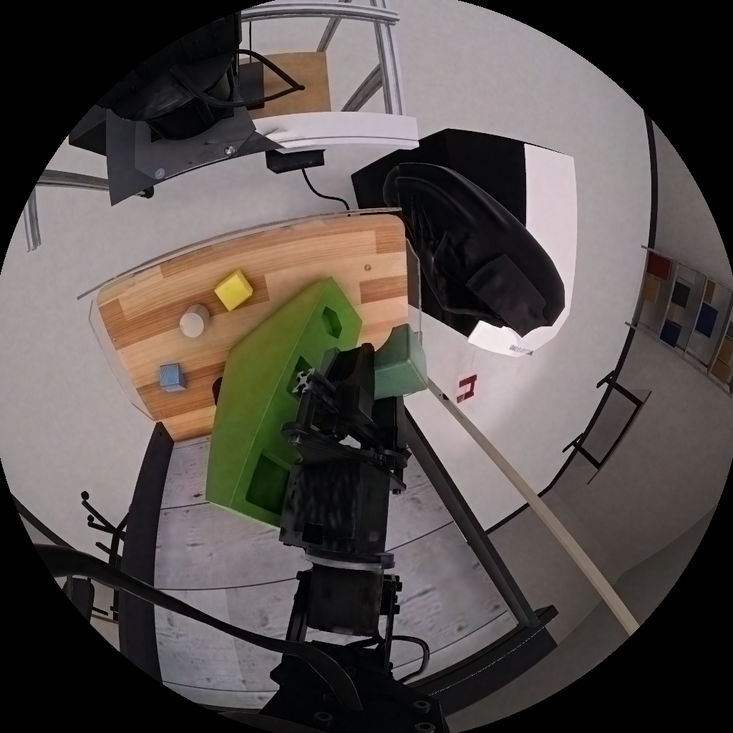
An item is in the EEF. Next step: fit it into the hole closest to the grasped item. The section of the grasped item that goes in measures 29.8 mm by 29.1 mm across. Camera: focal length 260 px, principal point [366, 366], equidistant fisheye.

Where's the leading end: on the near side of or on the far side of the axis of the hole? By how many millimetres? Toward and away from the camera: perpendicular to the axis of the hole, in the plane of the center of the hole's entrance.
5 mm to the near side

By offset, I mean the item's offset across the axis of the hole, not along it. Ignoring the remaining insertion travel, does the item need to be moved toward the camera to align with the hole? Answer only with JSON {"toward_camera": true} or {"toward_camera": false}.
{"toward_camera": false}

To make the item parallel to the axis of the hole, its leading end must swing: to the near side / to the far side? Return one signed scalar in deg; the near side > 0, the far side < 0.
-1

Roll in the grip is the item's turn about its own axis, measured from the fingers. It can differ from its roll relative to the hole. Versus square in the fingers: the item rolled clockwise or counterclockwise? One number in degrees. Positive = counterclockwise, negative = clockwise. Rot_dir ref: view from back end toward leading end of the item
0

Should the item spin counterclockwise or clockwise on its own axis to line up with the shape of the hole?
clockwise

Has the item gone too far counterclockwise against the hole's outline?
Yes
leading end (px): [332, 379]
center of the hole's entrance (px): [307, 386]
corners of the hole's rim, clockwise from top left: [300, 354], [326, 382], [315, 417], [285, 389]
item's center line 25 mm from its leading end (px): [364, 370]
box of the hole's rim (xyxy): [285, 354, 326, 417]
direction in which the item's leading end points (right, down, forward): [-0.87, 0.25, 0.43]
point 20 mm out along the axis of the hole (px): [328, 380]
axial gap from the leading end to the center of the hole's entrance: 26 mm
